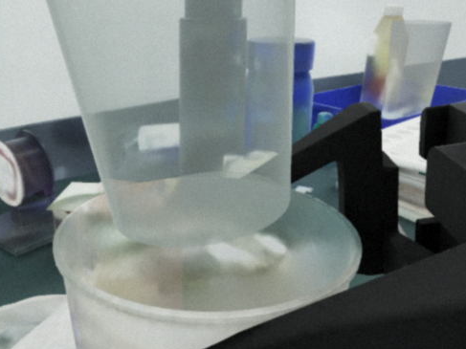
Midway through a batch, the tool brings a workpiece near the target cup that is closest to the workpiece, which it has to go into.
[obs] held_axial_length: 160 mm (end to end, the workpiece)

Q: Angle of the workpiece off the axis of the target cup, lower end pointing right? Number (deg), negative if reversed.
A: +7

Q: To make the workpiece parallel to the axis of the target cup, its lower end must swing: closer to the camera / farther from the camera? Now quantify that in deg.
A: 0 deg

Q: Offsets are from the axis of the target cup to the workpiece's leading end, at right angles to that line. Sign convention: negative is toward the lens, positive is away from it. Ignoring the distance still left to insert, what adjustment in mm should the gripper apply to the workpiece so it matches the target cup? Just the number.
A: -4
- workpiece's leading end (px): (200, 203)
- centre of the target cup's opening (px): (206, 227)
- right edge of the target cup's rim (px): (350, 228)
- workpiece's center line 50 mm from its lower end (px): (175, 23)
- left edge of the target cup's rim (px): (64, 227)
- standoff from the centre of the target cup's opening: 6 mm
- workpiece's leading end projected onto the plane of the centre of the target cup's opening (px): (200, 221)
